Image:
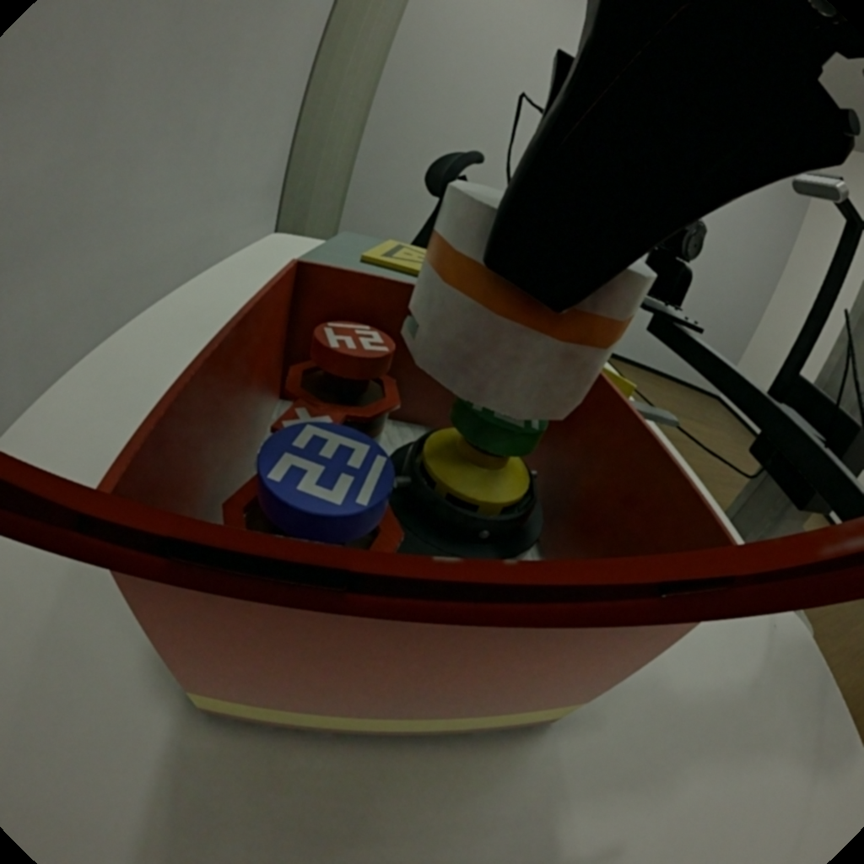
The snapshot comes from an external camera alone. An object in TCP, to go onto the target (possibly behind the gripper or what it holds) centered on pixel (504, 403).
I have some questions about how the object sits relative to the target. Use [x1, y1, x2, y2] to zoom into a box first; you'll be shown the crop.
[370, 250, 640, 520]
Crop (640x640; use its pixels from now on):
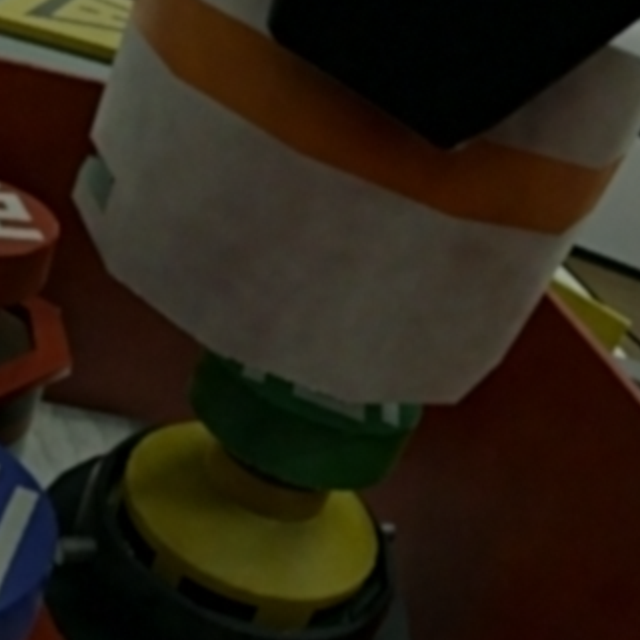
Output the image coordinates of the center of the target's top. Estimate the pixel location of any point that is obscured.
[317, 364]
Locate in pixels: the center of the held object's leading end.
[296, 250]
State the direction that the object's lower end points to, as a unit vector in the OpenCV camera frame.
[-0.29, 0.71, 0.65]
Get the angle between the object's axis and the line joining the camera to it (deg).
63
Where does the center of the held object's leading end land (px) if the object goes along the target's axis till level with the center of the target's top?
[263, 334]
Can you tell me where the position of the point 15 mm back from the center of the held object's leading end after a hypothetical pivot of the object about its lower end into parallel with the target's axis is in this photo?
[335, 153]
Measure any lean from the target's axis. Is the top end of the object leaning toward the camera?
Yes
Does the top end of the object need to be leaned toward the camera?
No
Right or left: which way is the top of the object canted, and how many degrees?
Right, 3 degrees
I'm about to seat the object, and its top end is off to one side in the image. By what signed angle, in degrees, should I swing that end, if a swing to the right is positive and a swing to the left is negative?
-3°
